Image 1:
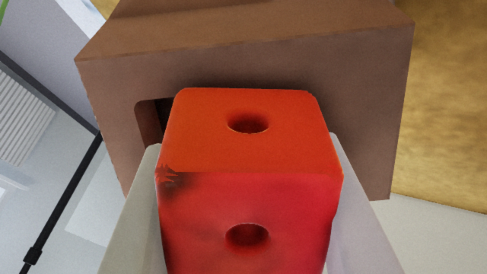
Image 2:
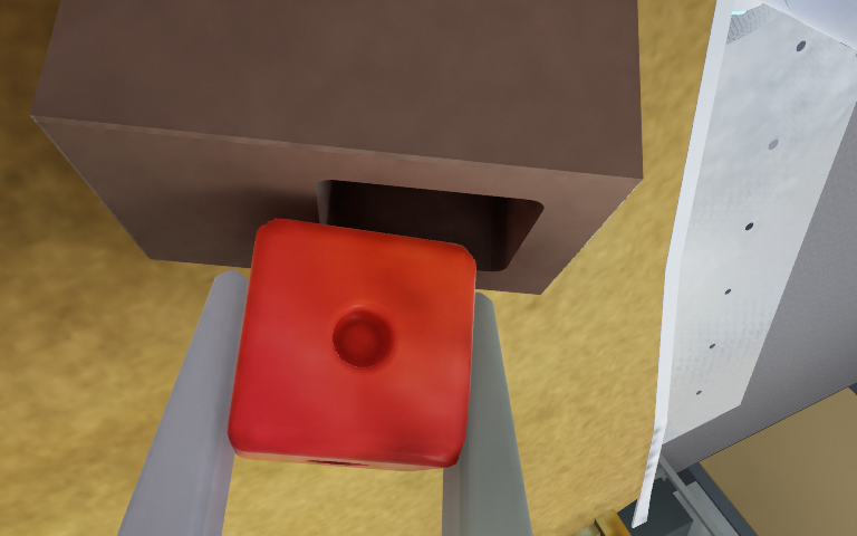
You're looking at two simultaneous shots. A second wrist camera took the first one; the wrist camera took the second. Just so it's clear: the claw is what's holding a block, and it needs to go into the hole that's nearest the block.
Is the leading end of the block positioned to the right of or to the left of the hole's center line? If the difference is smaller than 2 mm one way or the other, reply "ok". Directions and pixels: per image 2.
left
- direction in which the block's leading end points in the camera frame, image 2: [0.07, -0.95, 0.31]

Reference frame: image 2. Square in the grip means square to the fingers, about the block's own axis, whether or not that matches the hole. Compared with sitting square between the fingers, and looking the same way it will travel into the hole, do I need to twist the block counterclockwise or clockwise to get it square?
counterclockwise

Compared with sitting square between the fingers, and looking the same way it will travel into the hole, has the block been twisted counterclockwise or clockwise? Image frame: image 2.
clockwise
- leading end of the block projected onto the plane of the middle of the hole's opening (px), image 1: [243, 133]
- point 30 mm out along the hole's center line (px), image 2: [409, 411]
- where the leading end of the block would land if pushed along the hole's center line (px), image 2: [360, 235]
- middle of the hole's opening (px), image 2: [422, 232]
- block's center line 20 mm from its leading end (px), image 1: [245, 193]

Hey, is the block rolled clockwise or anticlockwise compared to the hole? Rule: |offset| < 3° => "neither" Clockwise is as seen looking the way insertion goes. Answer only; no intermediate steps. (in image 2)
clockwise

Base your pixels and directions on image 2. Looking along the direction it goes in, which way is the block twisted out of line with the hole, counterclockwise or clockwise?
It's twisted 8° clockwise out of line.
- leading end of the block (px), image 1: [243, 142]
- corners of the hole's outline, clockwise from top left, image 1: [130, 101], [264, 87], [272, 189], [160, 199]
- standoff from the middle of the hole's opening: 4.4 mm
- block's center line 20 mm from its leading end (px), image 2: [346, 375]
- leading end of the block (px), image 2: [357, 259]
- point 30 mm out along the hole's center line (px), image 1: [200, 230]

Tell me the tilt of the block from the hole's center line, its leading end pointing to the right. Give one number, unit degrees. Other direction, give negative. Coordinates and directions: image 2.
0
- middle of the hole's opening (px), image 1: [207, 149]

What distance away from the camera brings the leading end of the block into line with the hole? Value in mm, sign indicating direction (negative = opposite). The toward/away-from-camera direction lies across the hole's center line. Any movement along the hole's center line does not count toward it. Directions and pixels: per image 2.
-4.0
